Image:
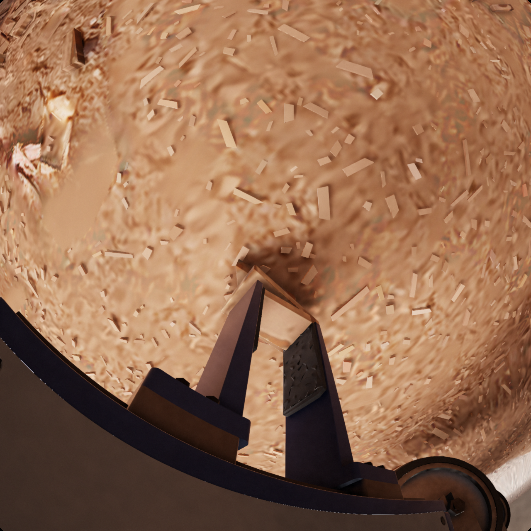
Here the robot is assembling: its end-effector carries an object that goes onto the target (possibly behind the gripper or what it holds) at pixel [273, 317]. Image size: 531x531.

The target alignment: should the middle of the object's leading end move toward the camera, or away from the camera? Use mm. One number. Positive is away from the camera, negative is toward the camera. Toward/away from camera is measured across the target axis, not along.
2.6

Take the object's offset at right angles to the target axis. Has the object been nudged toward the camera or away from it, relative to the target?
Toward it

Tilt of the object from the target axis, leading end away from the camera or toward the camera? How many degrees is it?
0.1 degrees away

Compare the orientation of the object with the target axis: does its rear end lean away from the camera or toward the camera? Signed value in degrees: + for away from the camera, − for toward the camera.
-0.1

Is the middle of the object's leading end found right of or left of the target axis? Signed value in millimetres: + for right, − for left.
1.1

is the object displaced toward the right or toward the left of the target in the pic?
toward the right
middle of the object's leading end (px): [274, 316]
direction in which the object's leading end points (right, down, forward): [0.01, -0.30, 0.95]
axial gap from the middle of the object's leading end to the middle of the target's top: 2.9 mm
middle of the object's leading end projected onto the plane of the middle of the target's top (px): [274, 313]
